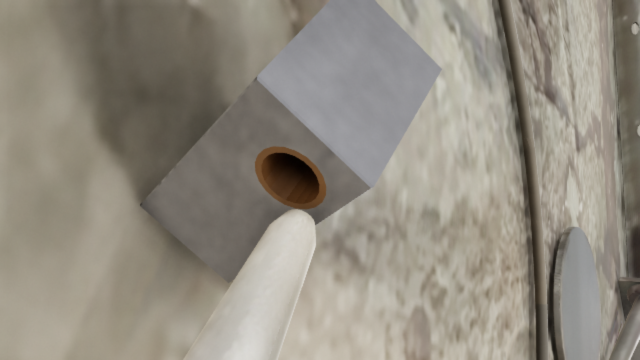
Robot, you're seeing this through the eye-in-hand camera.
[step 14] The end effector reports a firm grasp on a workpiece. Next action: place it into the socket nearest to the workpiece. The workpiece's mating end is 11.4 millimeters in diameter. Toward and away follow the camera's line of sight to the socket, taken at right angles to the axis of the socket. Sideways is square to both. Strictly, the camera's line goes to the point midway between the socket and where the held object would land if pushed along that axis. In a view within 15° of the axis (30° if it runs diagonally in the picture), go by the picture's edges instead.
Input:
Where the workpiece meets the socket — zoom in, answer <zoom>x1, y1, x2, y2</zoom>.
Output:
<zoom>140, 50, 450, 360</zoom>
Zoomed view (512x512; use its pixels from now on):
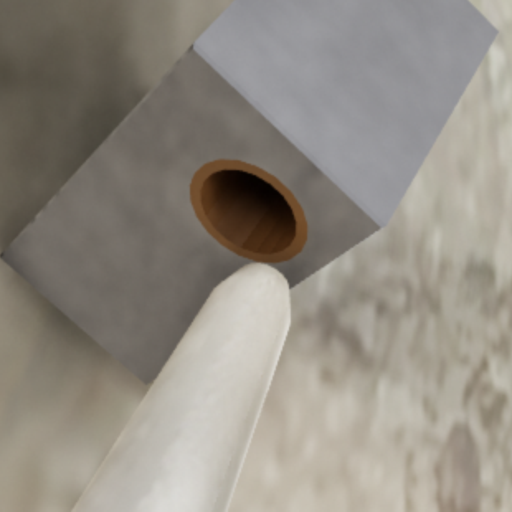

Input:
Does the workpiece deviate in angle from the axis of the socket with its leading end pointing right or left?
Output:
Left

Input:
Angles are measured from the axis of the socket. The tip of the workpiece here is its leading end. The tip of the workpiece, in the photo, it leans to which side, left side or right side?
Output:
left

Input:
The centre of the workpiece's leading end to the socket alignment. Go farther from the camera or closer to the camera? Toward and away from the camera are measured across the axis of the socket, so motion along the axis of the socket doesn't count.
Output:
Closer

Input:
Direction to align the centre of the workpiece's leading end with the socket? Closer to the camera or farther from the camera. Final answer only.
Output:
Closer

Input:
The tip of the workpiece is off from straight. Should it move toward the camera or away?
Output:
toward

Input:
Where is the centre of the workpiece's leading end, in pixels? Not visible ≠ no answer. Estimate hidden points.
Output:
(264, 281)

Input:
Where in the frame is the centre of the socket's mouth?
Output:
(247, 212)

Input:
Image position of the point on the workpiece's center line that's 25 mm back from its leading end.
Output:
(186, 443)

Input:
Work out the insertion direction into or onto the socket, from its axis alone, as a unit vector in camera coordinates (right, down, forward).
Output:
[0.41, -0.61, 0.68]

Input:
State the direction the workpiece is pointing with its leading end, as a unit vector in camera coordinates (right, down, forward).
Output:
[0.27, -0.56, 0.78]

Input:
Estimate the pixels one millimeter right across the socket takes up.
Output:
8.7

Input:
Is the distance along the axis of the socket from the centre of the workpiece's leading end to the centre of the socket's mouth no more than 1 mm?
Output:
No

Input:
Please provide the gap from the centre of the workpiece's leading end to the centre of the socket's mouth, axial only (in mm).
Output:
4.8 mm

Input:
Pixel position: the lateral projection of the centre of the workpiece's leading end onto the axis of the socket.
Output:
(228, 239)

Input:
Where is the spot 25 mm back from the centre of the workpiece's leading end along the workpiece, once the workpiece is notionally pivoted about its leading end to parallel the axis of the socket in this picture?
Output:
(152, 449)

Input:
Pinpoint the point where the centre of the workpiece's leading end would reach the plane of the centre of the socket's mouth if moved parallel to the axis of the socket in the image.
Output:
(282, 254)

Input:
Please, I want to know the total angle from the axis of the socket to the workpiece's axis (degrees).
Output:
10.4 deg
